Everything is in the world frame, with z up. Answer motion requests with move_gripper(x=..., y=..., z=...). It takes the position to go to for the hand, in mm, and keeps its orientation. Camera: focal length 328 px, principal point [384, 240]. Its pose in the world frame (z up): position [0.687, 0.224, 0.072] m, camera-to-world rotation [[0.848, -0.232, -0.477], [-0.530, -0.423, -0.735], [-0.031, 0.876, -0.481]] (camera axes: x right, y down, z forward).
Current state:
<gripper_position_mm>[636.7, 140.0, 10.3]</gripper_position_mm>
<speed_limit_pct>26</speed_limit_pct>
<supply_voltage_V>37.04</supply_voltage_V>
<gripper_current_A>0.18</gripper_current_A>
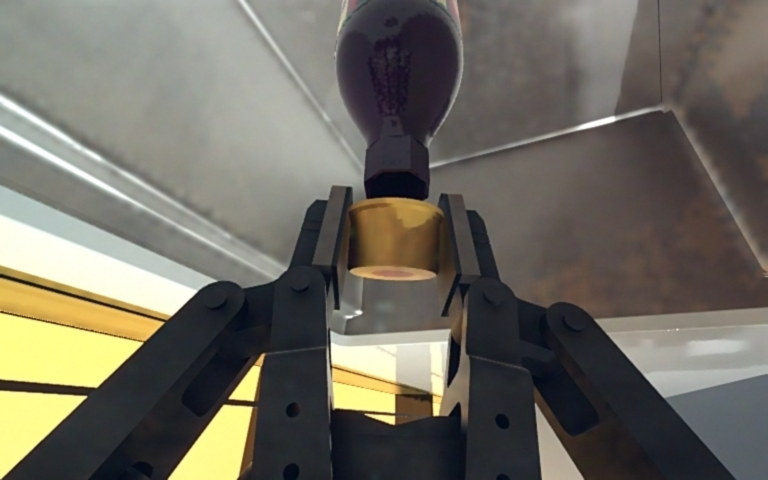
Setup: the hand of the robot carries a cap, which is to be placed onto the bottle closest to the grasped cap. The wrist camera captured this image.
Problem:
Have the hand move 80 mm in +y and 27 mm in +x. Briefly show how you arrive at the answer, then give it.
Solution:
Now at [636.7, 140.0, 10.3]
Move by [27.0, 80.0, 0.0]
x: 636.7 + 27.0 = 663.7
y: 140.0 + 80.0 = 220.0
z: 10.3 + 0.0 = 10.3
Answer: move_gripper(x=663.7, y=220.0, z=10.3)
